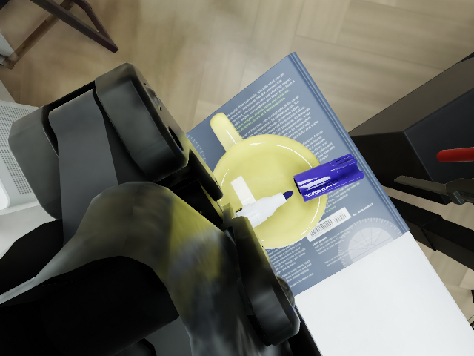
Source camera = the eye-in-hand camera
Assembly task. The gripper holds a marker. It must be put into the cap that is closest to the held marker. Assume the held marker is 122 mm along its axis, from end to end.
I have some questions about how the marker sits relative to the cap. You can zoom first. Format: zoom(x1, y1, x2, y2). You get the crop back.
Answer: zoom(250, 130, 350, 230)
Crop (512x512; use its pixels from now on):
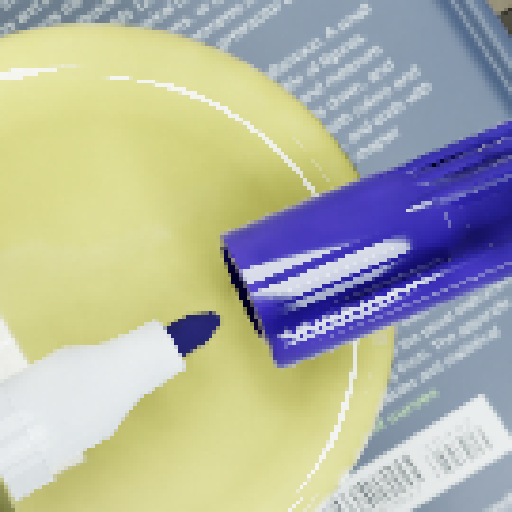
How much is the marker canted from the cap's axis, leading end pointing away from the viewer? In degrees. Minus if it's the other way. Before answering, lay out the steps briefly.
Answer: If it were straight, the marker would be seen about 86° from end-on
It's seen about 77° from end-on
Its back end leans 86 - 77 = 9° toward the viewer, so its leading end points away from the viewer
=> 9
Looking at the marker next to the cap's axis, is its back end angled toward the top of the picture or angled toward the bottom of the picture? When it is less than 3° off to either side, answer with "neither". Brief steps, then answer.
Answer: Leading end at [220, 315]
30 mm back along its center line: [13, 431]
If it were straight, that would be at [2, 401]
The difference has a component of 31.4 px toward the bottom of the picture
At about 7.9 px/mm, that's 31.4 / 7.9 = 4.0 mm
Its back end leans asin(4.0 / 30) = 8° that way, so its leading end points toward the top of the picture
=> Down
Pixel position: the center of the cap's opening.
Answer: [241, 290]
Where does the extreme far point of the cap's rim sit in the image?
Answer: [237, 292]
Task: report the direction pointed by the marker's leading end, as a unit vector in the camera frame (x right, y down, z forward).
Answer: [0.87, -0.49, 0.02]
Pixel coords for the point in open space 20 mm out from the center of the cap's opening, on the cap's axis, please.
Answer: [98, 347]
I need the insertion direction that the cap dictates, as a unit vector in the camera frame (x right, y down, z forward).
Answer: [0.91, -0.39, -0.16]
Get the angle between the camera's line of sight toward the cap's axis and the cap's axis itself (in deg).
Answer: 85°
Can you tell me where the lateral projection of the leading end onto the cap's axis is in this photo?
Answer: [211, 302]
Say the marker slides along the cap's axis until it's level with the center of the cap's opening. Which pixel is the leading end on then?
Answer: [250, 303]
